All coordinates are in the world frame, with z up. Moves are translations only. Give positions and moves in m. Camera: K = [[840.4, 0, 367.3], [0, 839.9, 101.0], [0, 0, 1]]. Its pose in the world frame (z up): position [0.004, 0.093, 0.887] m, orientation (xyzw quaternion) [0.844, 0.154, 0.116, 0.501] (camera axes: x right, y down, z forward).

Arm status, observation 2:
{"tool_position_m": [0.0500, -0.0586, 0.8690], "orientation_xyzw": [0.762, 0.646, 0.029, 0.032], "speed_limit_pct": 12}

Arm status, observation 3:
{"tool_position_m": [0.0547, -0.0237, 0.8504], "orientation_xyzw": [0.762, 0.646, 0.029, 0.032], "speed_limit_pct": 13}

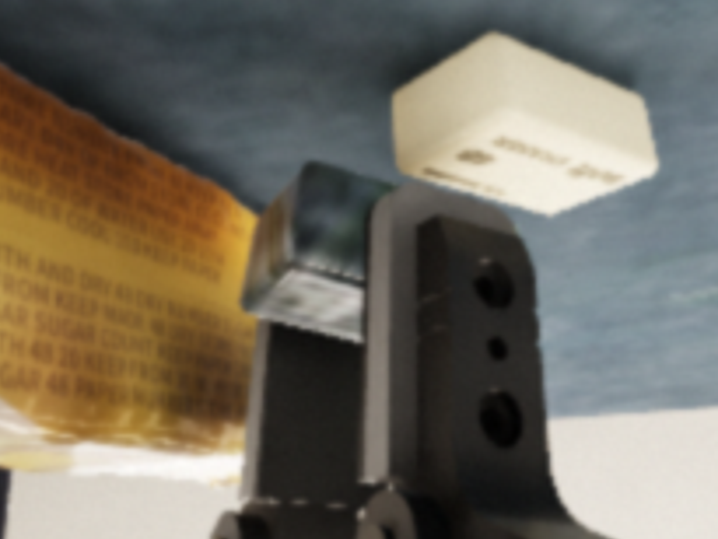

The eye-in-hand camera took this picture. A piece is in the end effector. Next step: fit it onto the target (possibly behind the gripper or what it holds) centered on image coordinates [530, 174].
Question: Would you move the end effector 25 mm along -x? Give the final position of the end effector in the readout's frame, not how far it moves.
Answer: [0.0297, -0.0237, 0.8504]

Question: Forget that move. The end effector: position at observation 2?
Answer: [0.0500, -0.0586, 0.8690]
